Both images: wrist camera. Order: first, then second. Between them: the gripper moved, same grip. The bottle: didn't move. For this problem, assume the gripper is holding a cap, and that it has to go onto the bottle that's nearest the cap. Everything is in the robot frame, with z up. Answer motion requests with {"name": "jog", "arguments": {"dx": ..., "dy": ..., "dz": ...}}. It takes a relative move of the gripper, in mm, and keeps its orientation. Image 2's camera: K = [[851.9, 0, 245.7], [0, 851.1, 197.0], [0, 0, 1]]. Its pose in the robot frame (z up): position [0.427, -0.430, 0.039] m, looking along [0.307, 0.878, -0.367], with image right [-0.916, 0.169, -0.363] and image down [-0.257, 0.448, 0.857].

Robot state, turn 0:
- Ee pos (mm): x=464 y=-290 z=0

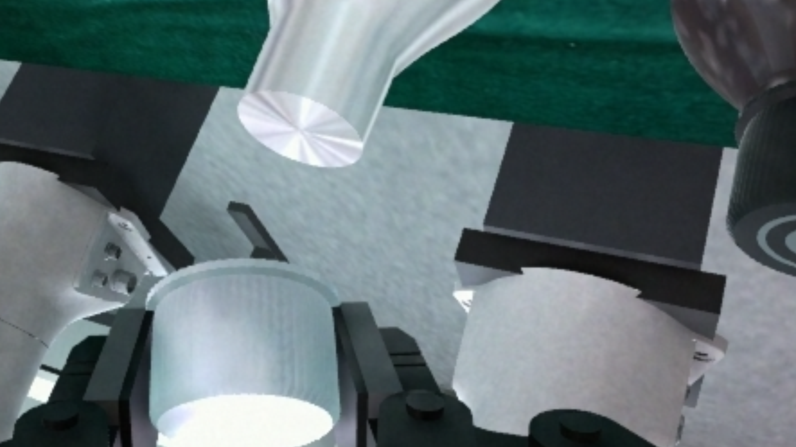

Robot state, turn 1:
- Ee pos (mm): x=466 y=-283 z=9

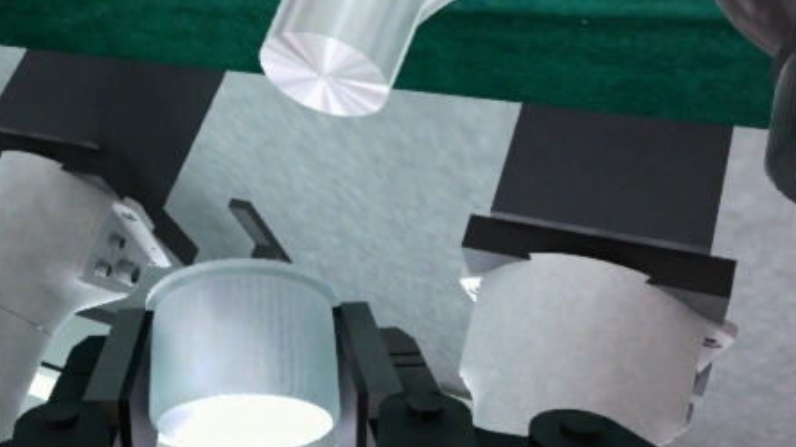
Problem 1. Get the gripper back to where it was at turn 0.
{"name": "jog", "arguments": {"dx": -2, "dy": -7, "dz": -9}}

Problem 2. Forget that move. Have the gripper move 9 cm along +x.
{"name": "jog", "arguments": {"dx": 90, "dy": 0, "dz": 0}}
